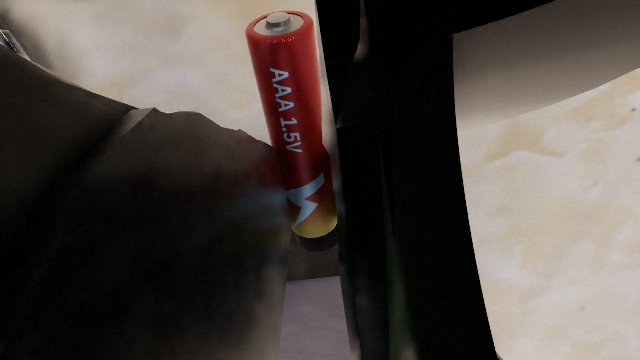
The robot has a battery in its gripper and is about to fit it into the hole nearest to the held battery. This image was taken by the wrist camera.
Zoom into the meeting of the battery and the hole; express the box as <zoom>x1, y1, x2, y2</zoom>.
<zoom>190, 30, 460, 300</zoom>
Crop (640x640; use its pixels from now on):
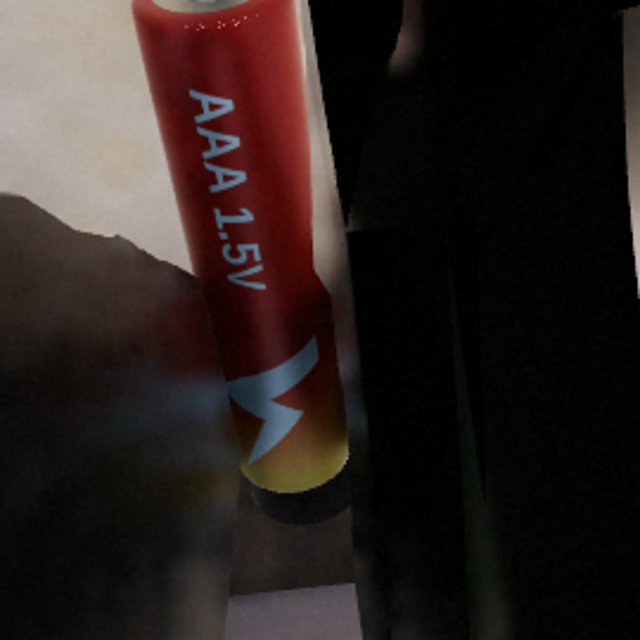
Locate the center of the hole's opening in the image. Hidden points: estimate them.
(308, 473)
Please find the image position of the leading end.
(294, 452)
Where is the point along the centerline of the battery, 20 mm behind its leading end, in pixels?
(263, 278)
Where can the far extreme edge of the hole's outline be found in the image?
(290, 430)
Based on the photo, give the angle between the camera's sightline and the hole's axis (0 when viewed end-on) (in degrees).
38
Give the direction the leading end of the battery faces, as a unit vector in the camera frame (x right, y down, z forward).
[0.11, 0.72, 0.68]
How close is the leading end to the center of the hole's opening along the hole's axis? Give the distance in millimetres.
6 mm
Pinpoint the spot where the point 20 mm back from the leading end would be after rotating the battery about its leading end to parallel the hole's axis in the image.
(229, 296)
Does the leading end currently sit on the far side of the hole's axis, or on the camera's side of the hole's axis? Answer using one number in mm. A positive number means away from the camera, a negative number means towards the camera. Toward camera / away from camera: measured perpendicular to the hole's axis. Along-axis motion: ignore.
-2
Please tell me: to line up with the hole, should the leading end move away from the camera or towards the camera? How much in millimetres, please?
2 mm away
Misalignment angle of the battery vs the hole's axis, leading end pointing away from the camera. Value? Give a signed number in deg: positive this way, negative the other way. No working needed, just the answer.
-2
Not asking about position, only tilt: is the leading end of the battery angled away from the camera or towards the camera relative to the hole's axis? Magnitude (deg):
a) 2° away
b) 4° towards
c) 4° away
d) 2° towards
d
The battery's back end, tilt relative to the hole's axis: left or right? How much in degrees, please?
8° right
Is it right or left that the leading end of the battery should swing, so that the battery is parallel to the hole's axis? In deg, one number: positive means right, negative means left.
8
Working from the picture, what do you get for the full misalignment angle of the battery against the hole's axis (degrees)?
9
